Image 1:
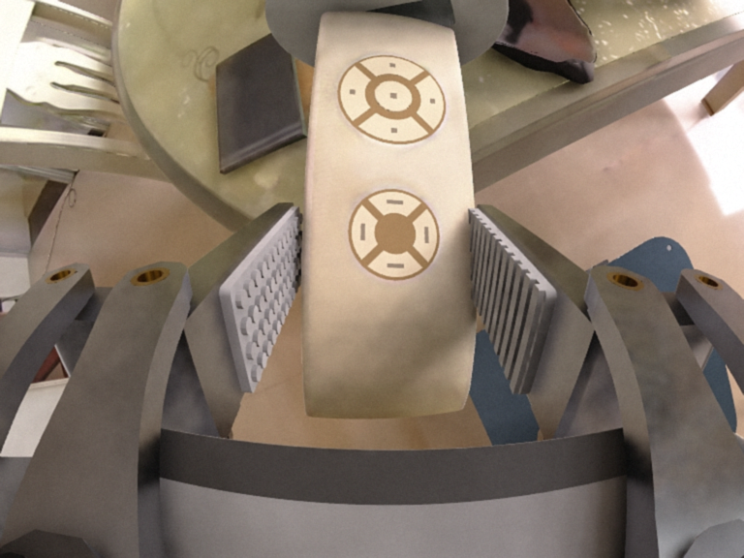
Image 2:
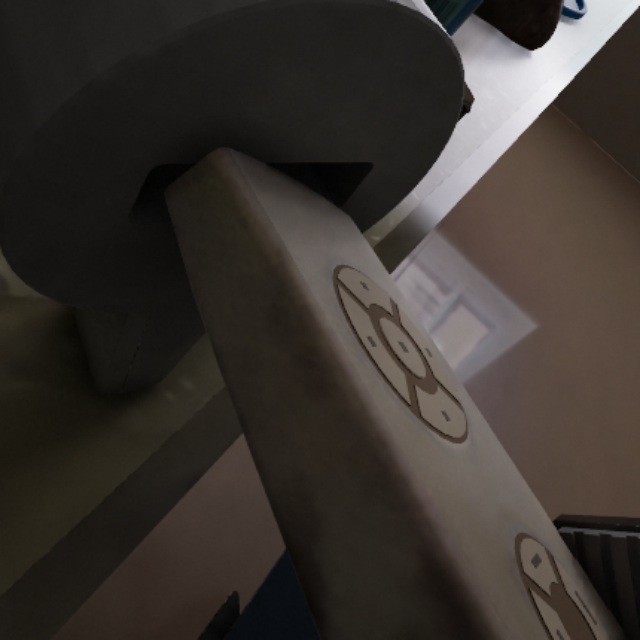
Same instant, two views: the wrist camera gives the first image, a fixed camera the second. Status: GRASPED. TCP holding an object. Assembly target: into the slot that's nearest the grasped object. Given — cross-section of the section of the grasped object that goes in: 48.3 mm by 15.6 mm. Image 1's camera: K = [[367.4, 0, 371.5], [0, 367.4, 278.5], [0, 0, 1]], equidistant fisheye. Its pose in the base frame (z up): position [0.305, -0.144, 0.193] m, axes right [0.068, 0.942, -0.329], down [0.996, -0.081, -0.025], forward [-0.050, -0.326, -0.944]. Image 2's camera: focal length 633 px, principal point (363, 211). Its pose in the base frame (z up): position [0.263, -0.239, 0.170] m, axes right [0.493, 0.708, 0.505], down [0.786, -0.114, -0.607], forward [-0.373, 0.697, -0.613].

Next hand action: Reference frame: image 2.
Turn the object 28° anticlockwise, as seen from its rear end. Then push it straight in.
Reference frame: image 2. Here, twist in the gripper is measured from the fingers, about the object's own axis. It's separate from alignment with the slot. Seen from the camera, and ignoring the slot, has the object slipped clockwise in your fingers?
Yes
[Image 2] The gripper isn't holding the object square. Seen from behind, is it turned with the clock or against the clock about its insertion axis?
It's turned with the clock.
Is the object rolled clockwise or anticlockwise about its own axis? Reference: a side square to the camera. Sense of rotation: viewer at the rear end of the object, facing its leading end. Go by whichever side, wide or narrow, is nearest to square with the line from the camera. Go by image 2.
anticlockwise
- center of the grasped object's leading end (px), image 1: (387, 24)
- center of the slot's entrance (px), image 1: (387, 21)
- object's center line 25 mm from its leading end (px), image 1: (387, 76)
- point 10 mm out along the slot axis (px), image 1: (388, 41)
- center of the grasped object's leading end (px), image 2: (267, 198)
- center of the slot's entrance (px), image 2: (262, 190)
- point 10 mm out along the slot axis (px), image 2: (283, 232)
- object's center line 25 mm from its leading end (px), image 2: (324, 308)
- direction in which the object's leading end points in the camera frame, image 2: [-0.46, -0.77, 0.45]
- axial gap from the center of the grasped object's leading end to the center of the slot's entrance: 2 mm
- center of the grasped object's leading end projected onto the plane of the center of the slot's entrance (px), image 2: (263, 189)
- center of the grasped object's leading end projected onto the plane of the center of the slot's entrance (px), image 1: (387, 20)
